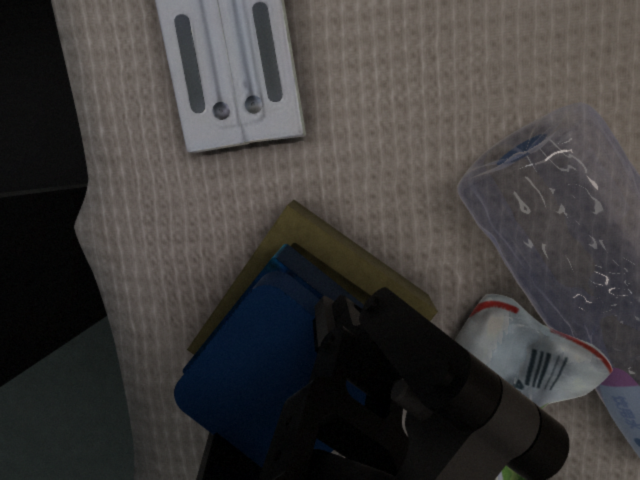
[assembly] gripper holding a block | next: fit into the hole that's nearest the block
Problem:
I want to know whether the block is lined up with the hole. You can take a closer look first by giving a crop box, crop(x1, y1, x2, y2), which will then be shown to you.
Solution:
crop(100, 110, 470, 480)
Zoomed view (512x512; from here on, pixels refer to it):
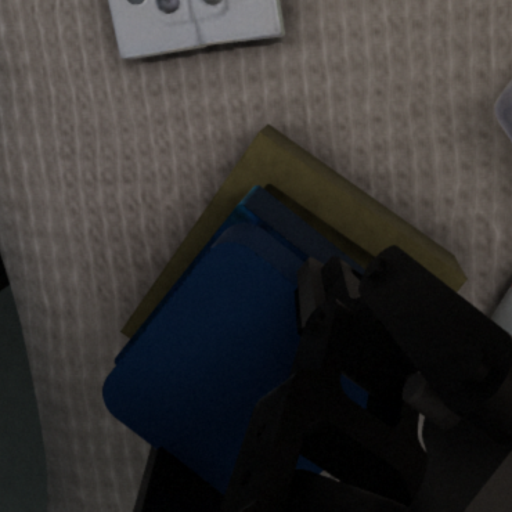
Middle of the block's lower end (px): (272, 310)
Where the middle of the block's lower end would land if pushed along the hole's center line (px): (275, 301)
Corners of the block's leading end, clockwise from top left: (256, 182), (402, 299), (287, 430), (146, 320)
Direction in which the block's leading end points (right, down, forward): [0.07, -0.15, 0.99]

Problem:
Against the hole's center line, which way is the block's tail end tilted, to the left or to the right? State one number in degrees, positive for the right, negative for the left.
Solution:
-1

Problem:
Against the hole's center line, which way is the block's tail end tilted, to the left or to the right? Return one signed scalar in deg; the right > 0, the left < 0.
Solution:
-1
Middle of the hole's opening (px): (290, 304)
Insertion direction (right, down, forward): [0.06, -0.18, 0.98]
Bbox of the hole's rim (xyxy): [168, 181, 417, 420]

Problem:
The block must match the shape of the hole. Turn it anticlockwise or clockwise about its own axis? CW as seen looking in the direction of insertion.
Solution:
Anticlockwise

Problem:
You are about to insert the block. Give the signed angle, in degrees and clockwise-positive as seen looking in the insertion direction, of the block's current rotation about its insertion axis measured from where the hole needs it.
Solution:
+3°

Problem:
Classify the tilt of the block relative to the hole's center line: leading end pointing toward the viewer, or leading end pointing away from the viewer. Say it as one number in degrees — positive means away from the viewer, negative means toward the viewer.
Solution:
+1
